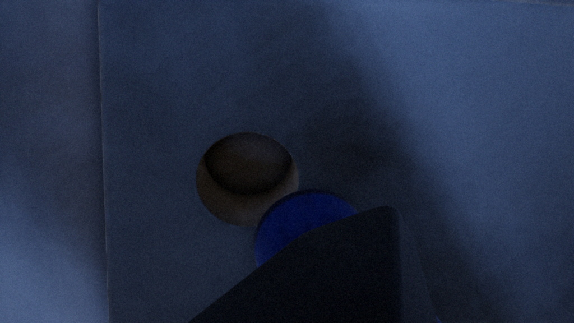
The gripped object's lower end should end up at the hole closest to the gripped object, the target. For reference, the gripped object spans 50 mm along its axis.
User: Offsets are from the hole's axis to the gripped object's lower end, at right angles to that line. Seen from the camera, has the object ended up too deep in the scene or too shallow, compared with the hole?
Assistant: Too deep
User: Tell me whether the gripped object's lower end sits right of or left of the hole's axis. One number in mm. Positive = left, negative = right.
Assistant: -8.5
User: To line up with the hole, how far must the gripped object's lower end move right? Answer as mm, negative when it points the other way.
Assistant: -8.5
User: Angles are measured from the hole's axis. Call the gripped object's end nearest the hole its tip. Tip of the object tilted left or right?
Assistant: Left
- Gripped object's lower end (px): [308, 240]
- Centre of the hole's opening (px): [247, 181]
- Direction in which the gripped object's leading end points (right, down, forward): [-0.17, -0.30, 0.94]
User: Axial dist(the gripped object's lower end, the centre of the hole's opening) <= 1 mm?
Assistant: No
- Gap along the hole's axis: 14.2 mm
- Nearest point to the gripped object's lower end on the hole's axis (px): [246, 218]
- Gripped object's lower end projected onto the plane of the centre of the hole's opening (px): [300, 200]
